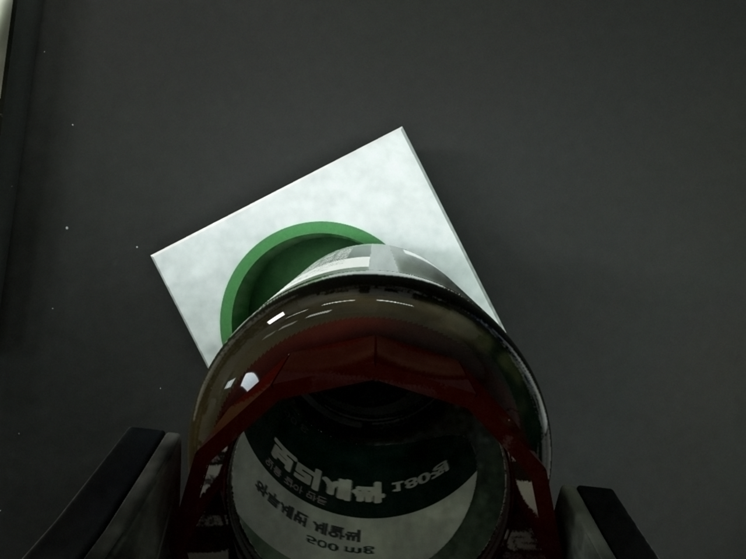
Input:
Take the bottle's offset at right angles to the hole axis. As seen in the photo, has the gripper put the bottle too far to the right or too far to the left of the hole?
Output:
It has put it too far to the right.

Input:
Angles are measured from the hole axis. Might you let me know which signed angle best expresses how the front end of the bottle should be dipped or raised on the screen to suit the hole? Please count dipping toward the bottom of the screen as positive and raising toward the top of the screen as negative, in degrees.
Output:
+6.1°

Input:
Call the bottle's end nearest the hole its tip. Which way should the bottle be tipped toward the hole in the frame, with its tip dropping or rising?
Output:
dropping

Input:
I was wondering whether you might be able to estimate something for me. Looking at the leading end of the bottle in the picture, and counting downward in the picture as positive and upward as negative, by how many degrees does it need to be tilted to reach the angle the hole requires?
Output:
+6.1°

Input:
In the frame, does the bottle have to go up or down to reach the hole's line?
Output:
It has to go up in the frame.
